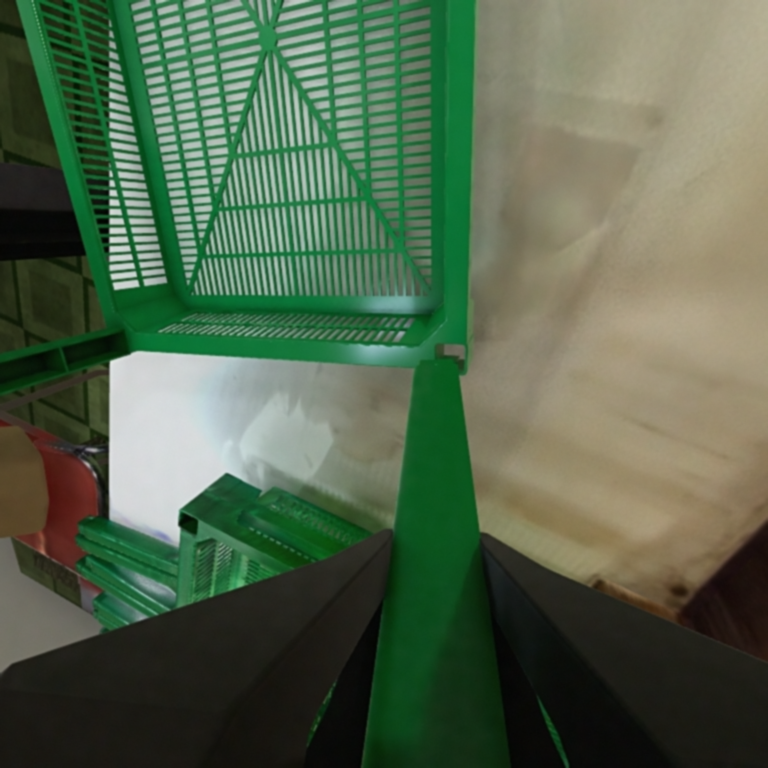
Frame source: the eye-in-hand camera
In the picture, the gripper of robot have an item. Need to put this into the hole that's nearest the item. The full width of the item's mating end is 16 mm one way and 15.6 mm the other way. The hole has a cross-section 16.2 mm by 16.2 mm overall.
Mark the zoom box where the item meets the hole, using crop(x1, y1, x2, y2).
crop(330, 290, 480, 440)
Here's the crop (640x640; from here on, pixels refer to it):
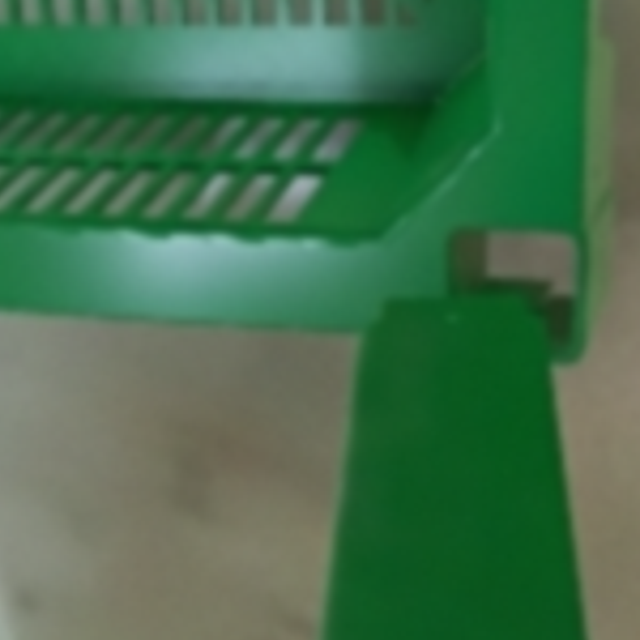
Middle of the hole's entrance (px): (511, 292)
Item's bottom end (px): (451, 362)
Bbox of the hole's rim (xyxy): [448, 228, 576, 356]
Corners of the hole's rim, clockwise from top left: (448, 228), (576, 233), (573, 356), (448, 348)
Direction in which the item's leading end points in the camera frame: [0.11, -0.40, 0.91]
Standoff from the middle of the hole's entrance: 35 mm
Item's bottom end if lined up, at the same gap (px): (453, 383)
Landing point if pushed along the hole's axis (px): (509, 273)
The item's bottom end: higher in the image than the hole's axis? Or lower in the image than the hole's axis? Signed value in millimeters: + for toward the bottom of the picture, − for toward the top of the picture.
-2
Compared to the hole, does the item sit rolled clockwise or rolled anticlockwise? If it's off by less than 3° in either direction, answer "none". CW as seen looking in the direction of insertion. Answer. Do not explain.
none
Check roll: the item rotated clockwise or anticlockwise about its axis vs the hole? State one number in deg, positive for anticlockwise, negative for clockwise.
1
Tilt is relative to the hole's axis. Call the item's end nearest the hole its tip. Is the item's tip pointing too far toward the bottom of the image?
No
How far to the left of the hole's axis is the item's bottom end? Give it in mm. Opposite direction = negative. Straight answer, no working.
0
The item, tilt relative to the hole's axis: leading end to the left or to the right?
Left
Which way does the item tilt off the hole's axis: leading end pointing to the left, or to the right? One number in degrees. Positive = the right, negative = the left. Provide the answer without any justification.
-12
